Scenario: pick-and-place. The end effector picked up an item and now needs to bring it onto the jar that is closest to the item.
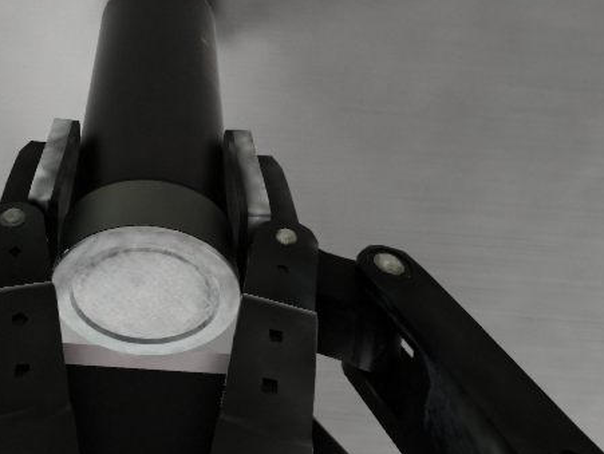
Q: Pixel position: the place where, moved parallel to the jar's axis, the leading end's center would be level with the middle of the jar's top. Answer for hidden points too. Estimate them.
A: [147, 228]

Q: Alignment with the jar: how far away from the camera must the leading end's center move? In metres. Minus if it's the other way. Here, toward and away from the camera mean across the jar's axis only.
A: 0.0035

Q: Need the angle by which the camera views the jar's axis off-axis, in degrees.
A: 51°

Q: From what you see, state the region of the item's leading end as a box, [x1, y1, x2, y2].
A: [59, 180, 235, 302]

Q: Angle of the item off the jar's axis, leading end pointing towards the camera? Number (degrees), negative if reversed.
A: -1

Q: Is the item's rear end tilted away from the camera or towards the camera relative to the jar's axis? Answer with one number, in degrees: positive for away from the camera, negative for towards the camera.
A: -1

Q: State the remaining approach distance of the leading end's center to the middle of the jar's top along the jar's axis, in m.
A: 0.0045 m

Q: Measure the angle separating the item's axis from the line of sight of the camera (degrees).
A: 51°

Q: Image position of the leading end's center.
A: [146, 245]

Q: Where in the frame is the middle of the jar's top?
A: [148, 238]

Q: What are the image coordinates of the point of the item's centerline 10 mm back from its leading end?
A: [145, 284]
